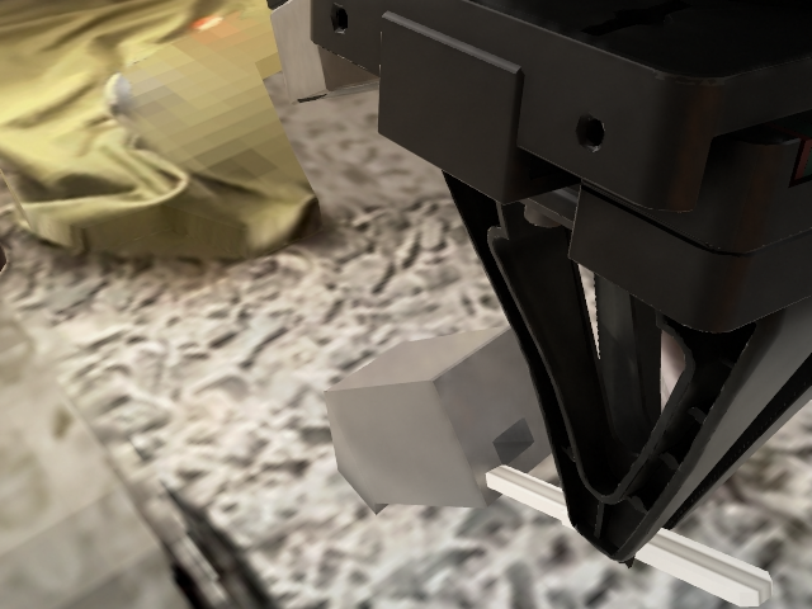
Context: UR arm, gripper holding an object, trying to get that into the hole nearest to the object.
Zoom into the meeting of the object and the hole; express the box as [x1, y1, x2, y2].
[370, 370, 590, 590]
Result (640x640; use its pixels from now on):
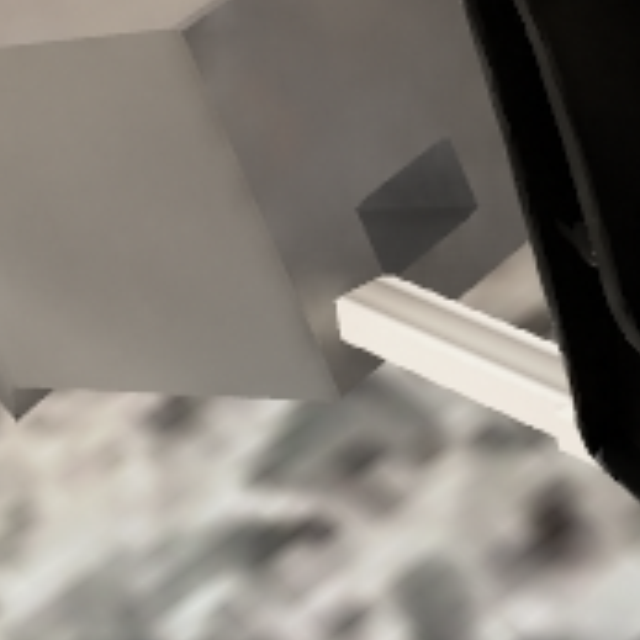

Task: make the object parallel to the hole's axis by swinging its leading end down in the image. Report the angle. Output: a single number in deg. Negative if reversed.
16

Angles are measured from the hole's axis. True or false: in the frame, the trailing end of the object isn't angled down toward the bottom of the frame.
False

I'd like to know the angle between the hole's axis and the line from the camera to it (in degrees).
44

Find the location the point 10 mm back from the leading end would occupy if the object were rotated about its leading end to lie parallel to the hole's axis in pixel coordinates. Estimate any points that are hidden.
(458, 305)

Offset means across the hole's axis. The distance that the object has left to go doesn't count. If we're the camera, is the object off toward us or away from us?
toward us

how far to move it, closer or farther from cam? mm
farther, 8.0 mm

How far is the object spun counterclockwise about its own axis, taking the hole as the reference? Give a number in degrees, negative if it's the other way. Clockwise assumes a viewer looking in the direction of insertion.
-7

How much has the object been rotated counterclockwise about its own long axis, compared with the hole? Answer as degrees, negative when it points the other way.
-7

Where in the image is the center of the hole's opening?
(418, 207)

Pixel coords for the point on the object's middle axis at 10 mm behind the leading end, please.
(453, 345)

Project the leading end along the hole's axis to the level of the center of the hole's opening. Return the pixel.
(343, 304)

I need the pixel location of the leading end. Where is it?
(361, 304)

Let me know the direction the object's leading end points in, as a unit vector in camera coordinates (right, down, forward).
[-0.58, -0.15, 0.80]
